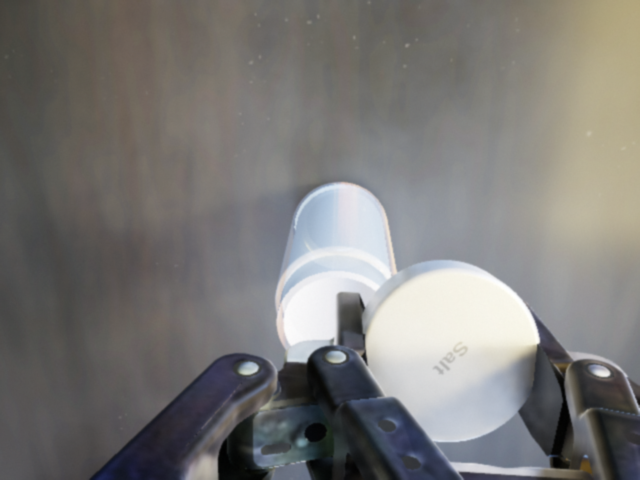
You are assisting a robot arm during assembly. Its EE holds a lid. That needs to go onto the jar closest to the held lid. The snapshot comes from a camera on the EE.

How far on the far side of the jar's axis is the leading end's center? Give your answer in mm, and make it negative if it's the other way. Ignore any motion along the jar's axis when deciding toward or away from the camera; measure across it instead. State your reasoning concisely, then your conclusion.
Leading end at [439, 341], jar at [337, 307]
Gap along the axis ≈ 38.4 mm
Pushed straight on, it lands at [422, 275]
Its miss has a component of 23.2 px towards the camera
Scale that way ≈ 2.63 px/mm
Offset = 23.2 / 2.63 = 8.8 mm
So: -8.8
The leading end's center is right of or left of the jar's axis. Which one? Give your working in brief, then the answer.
Leading end at [439, 341], jar at [337, 307]
Gap along the axis ≈ 38.4 mm
Pushed straight on, it lands at [422, 275]
Its miss has a component of 87.4 px right
Scale that way ≈ 3.0 px/mm
Offset = 87.4 / 3.0 = 29.1 mm
So: right
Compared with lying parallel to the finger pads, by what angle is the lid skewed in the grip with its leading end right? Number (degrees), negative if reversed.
0
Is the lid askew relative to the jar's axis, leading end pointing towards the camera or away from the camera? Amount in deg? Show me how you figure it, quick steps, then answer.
Leading end at [439, 341]
10 mm back along its center line: [448, 354]
If it were straight, that would be at [446, 364]
The difference has a component of 8.9 px towards the camera
At about 3.32 px/mm, that's 8.9 / 3.32 = 2.7 mm
Its rear end leans asin(2.7 / 10) = 16° that way, so its leading end points away from the camera
So: away, 16°
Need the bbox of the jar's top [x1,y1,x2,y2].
[276, 251, 399, 358]
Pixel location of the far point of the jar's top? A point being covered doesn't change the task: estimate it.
[345, 358]
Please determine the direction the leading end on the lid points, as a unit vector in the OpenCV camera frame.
[0.01, -0.14, 0.99]
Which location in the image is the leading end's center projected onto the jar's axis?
[335, 377]
